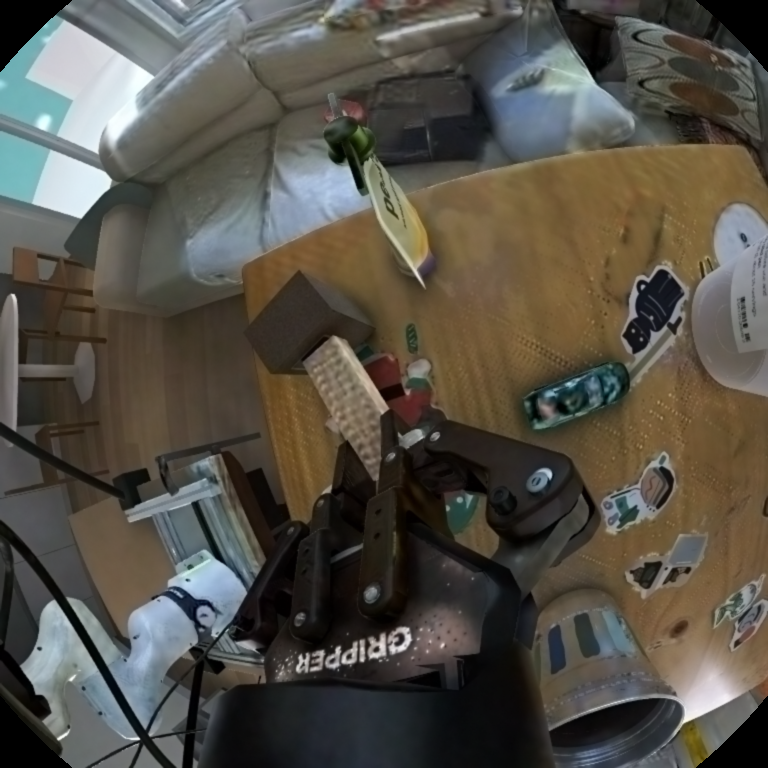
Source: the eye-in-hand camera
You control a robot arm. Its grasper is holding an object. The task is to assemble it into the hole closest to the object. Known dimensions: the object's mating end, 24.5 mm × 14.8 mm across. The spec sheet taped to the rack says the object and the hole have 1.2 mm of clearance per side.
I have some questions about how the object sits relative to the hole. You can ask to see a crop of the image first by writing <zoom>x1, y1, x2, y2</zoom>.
<zoom>240, 240, 470, 470</zoom>
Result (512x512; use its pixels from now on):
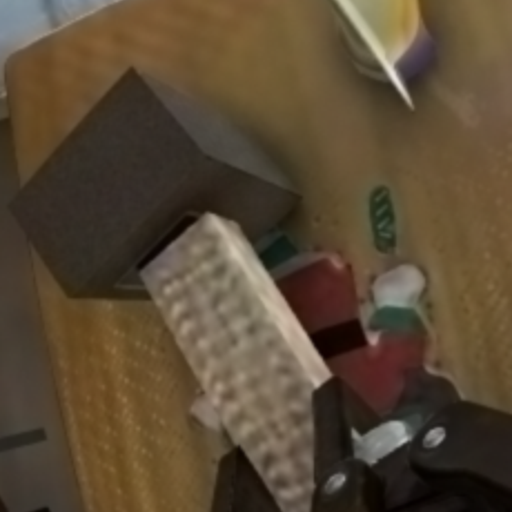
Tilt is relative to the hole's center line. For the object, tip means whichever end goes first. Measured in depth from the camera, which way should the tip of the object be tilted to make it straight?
Toward the camera
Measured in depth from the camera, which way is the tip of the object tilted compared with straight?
Away from the camera
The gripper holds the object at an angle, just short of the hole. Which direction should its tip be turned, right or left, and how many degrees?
Left, 7 degrees
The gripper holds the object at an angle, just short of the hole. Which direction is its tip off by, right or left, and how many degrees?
Right, 7 degrees
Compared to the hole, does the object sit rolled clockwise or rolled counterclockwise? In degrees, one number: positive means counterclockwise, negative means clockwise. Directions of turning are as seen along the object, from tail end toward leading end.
2
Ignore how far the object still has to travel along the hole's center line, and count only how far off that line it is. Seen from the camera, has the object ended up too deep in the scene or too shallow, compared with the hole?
Too shallow
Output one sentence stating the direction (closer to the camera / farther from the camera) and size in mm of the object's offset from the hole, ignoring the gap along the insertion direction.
The object is 12.2 mm closer to the camera.
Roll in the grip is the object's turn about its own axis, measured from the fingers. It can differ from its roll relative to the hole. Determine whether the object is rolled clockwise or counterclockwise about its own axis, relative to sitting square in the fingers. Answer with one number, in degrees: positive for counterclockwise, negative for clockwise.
2
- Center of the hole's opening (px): (166, 252)
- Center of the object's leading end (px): (187, 246)
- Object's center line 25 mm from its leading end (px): (235, 328)
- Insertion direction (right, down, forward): [-0.62, -0.76, 0.18]
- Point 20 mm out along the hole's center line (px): (209, 309)
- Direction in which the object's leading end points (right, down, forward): [-0.52, -0.81, 0.27]
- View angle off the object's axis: 64°
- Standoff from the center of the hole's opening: 7.1 mm
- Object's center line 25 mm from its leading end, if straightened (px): (246, 323)
